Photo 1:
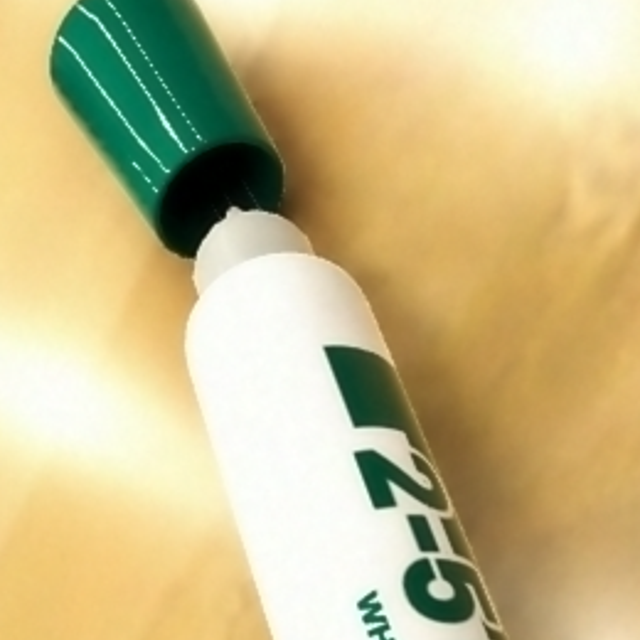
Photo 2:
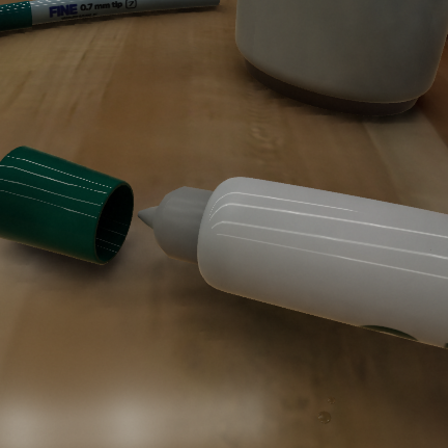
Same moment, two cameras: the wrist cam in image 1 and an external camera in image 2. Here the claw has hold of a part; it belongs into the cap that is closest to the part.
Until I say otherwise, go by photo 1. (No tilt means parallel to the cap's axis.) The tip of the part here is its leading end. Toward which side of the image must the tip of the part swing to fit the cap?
Left
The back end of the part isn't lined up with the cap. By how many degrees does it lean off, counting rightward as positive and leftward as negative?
-9°
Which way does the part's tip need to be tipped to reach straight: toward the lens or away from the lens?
Toward the lens, by 9°.
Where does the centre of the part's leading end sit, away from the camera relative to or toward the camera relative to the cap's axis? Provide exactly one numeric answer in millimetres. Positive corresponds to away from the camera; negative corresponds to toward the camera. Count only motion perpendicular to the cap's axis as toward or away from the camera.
-3
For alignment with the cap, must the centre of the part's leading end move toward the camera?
no
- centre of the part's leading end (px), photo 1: x=233, y=211
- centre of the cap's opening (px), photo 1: x=221, y=202
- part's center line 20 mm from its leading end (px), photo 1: x=288, y=361
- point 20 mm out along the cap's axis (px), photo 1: x=313, y=347
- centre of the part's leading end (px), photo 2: x=139, y=214
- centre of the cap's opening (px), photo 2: x=115, y=223
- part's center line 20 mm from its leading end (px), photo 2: x=249, y=237
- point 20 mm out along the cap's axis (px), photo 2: x=224, y=257
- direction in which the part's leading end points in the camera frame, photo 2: [-0.85, -0.20, 0.49]
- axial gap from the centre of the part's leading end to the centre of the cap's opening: 4 mm
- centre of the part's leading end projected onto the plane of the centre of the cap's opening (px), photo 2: x=117, y=207
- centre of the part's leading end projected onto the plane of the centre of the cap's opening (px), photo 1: x=214, y=182
